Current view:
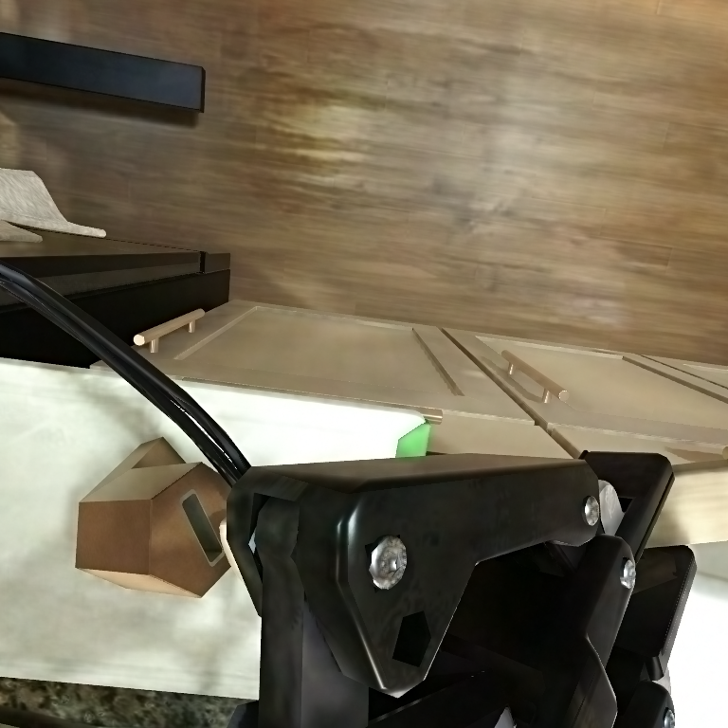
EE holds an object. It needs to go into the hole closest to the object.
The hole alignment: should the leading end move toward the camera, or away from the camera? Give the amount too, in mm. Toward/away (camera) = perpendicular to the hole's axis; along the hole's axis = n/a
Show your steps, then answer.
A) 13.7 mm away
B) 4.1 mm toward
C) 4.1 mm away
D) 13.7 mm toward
Leading end at (228, 550), hole at (202, 528)
Gap along the axis ≈ 12.2 mm
Pushed straight in, it lands at (208, 549)
Its miss has a component of 8.5 px away from the camera
Scale that way ≈ 2.06 px/mm
Offset = 8.5 / 2.06 = 4.1 mm
So: B
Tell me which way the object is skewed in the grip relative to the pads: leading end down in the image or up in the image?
Up
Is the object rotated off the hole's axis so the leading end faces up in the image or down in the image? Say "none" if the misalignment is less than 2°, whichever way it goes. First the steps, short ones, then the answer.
Leading end at (228, 550)
50 mm back along its center line: (343, 539)
If it were straight, that would be at (332, 555)
The difference has a component of 16.8 px up in the image
At about 3.2 px/mm, that's 16.8 / 3.2 = 5.2 mm
Its rear end leans asin(5.2 / 50) = 6° that way, so its leading end points down in the image
So: Down
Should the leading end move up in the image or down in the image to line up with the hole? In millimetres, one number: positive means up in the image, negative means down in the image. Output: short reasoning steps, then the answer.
Leading end at (228, 550), hole at (202, 528)
Gap along the axis ≈ 12.2 mm
Pushed straight in, it lands at (208, 549)
Its miss has a component of 21.7 px down in the image
Scale that way ≈ 2.72 px/mm
Offset = 21.7 / 2.72 = 8.0 mm
So: 8.0
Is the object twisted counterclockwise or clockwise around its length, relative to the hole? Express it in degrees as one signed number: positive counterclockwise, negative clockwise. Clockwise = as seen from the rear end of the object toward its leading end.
-4
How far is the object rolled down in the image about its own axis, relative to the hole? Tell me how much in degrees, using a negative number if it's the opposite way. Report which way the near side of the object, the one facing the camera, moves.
-4
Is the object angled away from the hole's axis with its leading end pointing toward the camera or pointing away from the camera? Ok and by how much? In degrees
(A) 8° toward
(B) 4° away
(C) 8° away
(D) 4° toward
A
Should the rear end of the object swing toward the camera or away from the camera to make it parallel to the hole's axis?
Toward
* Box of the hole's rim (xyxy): [182, 493, 222, 561]
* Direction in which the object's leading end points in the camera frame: [-0.90, 0.23, 0.38]
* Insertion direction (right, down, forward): [-0.83, 0.17, 0.53]
